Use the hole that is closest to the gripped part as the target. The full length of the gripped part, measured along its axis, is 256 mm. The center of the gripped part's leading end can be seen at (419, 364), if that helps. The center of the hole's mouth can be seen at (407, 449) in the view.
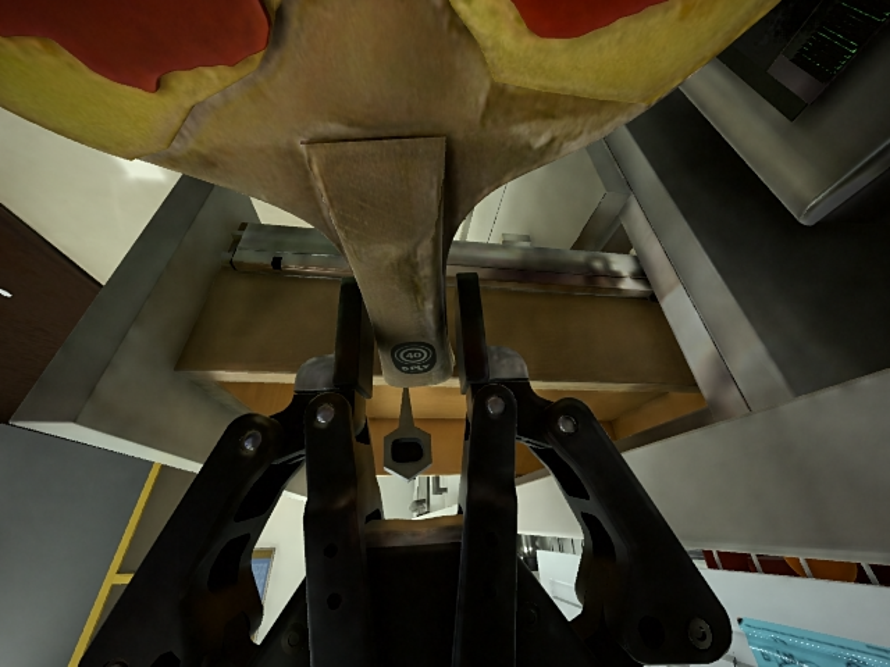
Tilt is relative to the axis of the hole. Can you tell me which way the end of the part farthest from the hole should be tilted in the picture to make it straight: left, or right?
Right
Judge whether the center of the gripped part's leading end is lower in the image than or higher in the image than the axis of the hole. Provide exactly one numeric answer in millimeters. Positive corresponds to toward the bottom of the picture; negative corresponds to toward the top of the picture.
1.6
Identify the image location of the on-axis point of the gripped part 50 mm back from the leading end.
(409, 298)
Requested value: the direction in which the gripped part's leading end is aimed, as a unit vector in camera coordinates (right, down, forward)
[-0.01, 0.52, 0.86]
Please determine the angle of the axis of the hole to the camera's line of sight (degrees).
11°
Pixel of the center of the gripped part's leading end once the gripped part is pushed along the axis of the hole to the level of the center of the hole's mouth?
(411, 451)
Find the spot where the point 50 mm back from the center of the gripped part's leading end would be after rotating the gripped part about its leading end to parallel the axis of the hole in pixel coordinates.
(424, 298)
